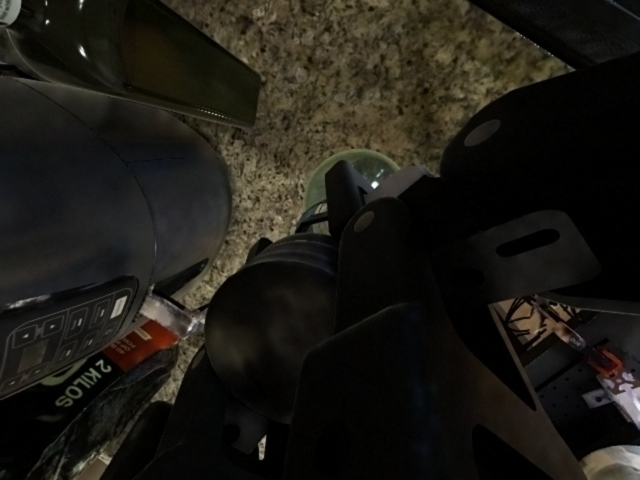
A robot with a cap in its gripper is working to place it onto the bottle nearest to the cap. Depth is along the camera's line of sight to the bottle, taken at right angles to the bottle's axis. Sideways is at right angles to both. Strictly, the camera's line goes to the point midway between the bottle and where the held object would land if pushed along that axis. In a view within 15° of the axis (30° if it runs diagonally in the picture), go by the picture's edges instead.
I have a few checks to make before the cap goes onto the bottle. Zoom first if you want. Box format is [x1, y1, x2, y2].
[180, 160, 410, 390]
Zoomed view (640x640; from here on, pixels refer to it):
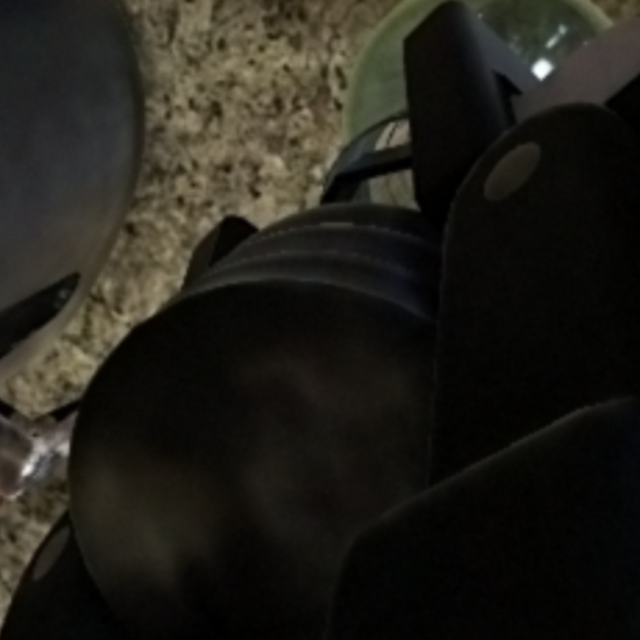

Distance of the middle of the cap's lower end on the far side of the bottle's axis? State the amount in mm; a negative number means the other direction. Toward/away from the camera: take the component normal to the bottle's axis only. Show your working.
Leading end at (373, 386), bottle at (400, 259)
Gap along the axis ≈ 32.5 mm
Pushed straight on, it lands at (438, 260)
Its miss has a component of 18.1 px toward the camera
Scale that way ≈ 8.16 px/mm
Offset = 18.1 / 8.16 = 2.2 mm
=> -2.2

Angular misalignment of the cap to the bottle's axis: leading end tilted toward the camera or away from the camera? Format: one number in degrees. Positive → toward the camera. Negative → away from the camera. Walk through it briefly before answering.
Leading end at (373, 386)
10 mm back along its center line: (339, 457)
If it were straight, that would be at (339, 454)
The difference has a component of 2.2 px away from the camera
At about 13.23 px/mm, that's 2.2 / 13.23 = 0.2 mm
Its tail end leans asin(0.2 / 10) = 1° that way, so its leading end points toward the camera
=> +1

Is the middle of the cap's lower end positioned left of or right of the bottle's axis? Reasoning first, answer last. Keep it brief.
Leading end at (373, 386), bottle at (400, 259)
Gap along the axis ≈ 32.5 mm
Pushed straight on, it lands at (438, 260)
Its miss has a component of 33.2 px right
Scale that way ≈ 8.69 px/mm
Offset = 33.2 / 8.69 = 3.8 mm
=> right
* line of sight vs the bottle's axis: 21°
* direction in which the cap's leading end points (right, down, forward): [0.20, -0.27, 0.94]
